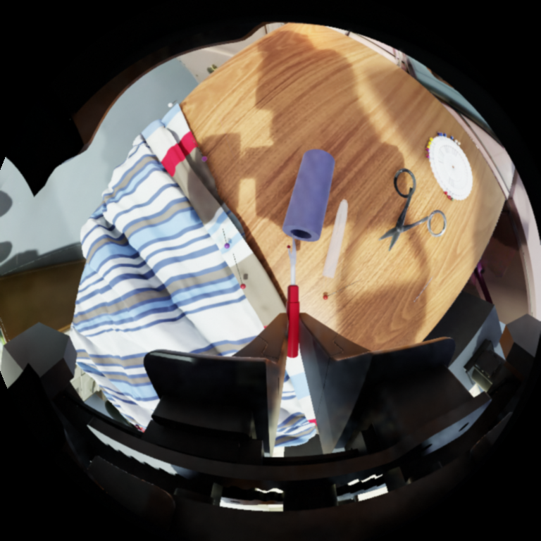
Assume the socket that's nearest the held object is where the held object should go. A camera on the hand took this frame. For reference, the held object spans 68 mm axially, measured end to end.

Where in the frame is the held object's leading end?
(292, 232)

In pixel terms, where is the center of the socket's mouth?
(300, 234)

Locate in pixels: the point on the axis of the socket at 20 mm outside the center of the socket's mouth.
(291, 269)

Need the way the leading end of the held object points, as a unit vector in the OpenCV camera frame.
[-0.01, -1.00, 0.01]

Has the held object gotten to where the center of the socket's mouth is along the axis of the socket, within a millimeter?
yes

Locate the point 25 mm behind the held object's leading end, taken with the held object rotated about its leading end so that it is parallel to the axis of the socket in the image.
(280, 277)

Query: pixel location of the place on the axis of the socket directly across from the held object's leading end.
(300, 235)

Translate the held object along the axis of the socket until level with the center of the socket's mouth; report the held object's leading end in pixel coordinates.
(293, 231)

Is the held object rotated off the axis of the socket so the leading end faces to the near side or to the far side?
near side

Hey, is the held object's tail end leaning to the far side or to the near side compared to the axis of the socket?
far side

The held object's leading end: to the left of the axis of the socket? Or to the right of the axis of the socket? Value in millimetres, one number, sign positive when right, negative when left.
-4.4

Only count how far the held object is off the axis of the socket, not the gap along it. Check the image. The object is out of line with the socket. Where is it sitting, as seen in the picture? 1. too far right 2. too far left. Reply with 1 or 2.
2

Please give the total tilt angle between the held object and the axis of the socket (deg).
18
